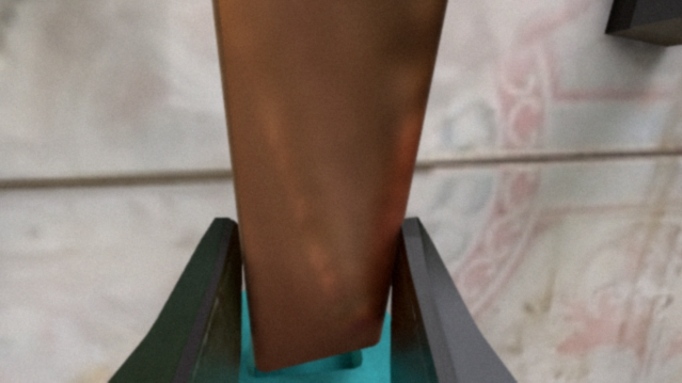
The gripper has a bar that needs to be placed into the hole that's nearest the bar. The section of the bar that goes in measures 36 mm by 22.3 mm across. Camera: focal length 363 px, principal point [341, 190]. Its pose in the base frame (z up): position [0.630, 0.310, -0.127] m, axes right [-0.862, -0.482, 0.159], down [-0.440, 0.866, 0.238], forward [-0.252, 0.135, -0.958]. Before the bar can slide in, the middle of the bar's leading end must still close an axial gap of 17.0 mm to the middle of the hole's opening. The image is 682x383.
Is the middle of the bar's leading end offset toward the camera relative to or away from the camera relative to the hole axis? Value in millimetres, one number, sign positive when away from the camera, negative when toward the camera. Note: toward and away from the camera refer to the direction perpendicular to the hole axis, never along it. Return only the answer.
-6.6

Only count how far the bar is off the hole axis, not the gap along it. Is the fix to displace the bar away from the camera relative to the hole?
Yes

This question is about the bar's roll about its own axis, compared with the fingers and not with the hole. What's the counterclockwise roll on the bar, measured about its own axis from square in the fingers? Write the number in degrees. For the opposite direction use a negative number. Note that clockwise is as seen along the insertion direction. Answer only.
15

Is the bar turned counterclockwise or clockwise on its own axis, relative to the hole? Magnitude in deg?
counterclockwise, 10°

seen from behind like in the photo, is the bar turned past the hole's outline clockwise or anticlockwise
anticlockwise

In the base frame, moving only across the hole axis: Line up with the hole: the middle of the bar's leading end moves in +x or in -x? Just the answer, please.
+x

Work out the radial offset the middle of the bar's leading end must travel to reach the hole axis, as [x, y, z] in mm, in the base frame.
[3.1, -0.9, -6.5]

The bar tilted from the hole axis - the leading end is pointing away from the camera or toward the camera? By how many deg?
away, 1°

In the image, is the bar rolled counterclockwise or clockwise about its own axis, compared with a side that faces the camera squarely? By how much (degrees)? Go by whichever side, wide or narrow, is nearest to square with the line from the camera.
counterclockwise, 15°

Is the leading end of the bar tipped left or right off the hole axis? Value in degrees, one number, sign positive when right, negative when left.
-1

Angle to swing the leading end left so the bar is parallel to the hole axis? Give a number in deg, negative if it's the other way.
-1

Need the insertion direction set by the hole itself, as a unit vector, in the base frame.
[-0.46, 0.82, -0.33]

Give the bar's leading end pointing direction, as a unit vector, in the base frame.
[-0.45, 0.83, -0.34]
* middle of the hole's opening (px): [304, 340]
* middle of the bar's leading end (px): [313, 324]
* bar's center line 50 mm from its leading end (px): [318, 182]
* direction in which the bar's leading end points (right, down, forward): [-0.07, 0.83, 0.55]
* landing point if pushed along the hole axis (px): [313, 358]
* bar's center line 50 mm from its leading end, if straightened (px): [316, 181]
